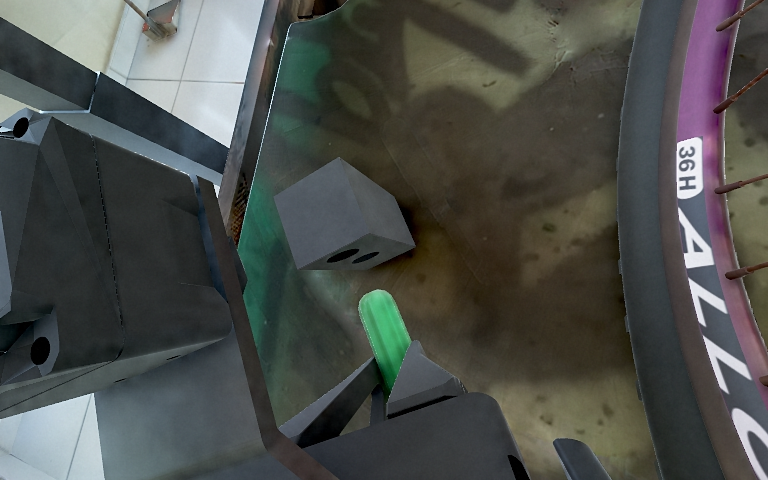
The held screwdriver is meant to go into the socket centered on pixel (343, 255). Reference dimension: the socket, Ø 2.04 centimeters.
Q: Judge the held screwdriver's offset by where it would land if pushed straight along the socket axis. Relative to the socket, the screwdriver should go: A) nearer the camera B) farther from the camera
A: B
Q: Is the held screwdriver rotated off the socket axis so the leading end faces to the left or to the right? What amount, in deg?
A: 0 deg
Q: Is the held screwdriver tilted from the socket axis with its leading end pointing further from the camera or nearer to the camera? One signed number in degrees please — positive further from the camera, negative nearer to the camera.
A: +2
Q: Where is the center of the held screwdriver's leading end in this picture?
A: (370, 291)
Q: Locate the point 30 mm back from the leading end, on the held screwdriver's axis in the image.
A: (393, 348)
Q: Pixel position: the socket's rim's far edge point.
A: (344, 259)
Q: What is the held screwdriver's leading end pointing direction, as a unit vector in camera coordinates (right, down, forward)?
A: [-0.38, -0.89, 0.25]
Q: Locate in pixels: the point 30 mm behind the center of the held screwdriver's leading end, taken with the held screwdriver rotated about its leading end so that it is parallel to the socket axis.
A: (392, 348)
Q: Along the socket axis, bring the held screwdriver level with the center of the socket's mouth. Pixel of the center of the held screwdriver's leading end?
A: (352, 244)
